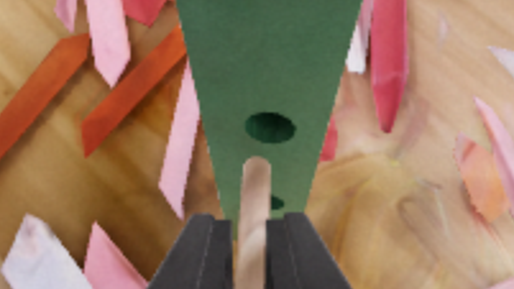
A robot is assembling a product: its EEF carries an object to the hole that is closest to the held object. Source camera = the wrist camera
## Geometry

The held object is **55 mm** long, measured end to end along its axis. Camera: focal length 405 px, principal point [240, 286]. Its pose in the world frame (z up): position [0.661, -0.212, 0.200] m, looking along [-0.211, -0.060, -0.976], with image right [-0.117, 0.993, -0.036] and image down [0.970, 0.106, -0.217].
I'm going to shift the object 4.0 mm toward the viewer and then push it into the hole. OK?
No. Tilt the object's tail end 3.8° to the left and 22.6° away from the viewer, pivoting on its leading end. Then make that move, and guide it straight in.
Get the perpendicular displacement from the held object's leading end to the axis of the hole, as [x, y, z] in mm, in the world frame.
[0.0, 2.1, 3.9]
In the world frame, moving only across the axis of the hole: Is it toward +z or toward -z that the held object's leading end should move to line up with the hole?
+z
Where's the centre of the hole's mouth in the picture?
[269, 128]
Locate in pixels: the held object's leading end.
[256, 166]
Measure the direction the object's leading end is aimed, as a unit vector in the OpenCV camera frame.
[0.05, -0.82, 0.57]
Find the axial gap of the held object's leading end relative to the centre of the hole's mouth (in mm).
8.4
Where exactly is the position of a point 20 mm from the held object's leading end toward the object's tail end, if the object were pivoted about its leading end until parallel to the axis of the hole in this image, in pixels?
[246, 241]
